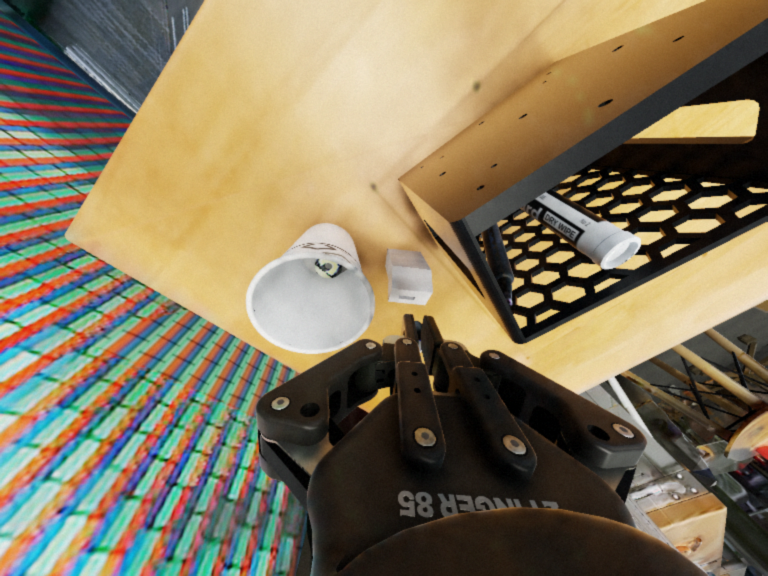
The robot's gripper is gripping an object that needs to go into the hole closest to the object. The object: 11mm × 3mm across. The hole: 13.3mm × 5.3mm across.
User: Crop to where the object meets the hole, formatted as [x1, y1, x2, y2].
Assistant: [380, 250, 480, 350]
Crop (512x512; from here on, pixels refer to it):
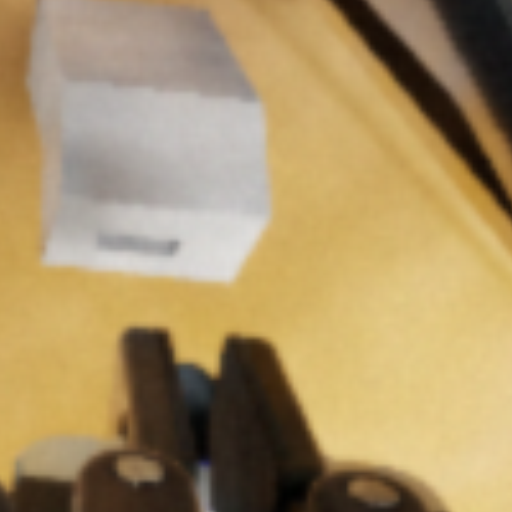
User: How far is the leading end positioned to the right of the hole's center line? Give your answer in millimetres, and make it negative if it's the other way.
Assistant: 7
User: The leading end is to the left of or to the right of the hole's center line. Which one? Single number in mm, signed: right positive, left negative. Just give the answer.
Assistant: 7
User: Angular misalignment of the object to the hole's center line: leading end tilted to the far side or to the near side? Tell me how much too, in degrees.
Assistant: far side, 4°
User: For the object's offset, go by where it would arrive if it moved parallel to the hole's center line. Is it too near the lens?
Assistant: Yes
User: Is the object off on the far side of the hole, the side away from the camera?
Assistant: No
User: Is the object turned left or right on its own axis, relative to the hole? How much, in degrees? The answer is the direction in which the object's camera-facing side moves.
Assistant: Can't tell exactly from this view: somewhere between 17° left and 14° right. A closer look or another angle would help.
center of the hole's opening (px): (136, 245)
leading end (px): (182, 366)
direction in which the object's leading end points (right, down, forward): [0.11, -0.81, 0.58]
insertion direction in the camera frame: [0.04, -0.85, 0.53]
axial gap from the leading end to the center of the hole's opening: 26 mm
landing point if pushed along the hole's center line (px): (178, 209)
